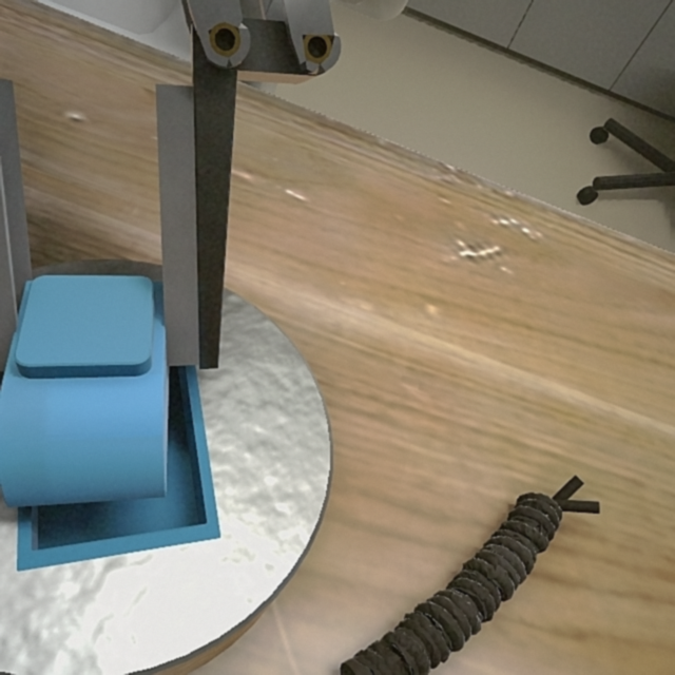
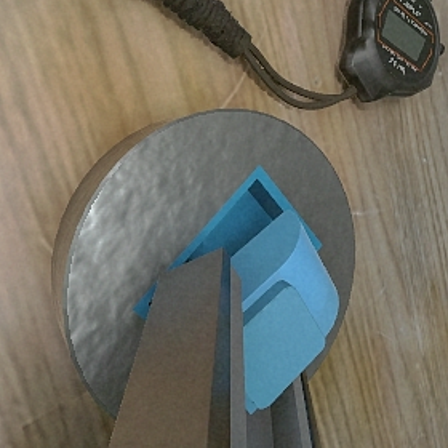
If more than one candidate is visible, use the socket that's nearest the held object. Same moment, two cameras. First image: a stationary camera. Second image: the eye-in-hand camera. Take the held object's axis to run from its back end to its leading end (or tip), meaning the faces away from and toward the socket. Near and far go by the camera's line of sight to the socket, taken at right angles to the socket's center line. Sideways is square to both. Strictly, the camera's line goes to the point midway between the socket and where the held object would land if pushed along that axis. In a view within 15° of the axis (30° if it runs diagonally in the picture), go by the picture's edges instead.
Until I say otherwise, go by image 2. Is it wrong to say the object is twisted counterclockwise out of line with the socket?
Yes
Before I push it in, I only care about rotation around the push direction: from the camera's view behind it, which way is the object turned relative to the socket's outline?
Clockwise
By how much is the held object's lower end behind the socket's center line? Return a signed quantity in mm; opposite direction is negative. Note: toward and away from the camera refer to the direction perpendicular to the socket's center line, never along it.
3.0
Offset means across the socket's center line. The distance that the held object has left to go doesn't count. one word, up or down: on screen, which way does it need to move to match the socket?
up
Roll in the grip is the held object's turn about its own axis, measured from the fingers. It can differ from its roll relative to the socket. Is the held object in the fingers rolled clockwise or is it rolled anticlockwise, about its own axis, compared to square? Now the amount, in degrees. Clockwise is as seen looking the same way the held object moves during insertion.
1 degree clockwise
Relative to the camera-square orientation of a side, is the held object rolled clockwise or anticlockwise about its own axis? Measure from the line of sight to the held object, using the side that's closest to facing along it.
Clockwise
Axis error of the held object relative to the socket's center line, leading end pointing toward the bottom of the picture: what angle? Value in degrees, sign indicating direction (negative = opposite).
-9
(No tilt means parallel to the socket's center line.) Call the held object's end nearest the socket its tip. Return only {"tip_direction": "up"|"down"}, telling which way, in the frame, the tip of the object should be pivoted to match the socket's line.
{"tip_direction": "down"}
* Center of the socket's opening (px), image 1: (116, 429)
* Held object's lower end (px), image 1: (98, 410)
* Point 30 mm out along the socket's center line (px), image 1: (115, 364)
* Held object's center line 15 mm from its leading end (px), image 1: (90, 370)
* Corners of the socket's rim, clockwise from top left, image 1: (32, 343), (181, 336), (207, 523), (31, 550)
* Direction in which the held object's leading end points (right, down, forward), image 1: [-0.16, 0.66, 0.73]
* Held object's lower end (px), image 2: (254, 290)
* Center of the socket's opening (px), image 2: (240, 272)
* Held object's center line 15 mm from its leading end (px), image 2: (280, 312)
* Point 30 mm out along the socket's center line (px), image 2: (297, 299)
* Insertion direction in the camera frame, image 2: [-0.52, -0.01, 0.86]
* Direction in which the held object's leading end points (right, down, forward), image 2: [-0.48, -0.16, 0.86]
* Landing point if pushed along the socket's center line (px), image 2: (243, 284)
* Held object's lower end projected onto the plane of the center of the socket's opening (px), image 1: (99, 423)
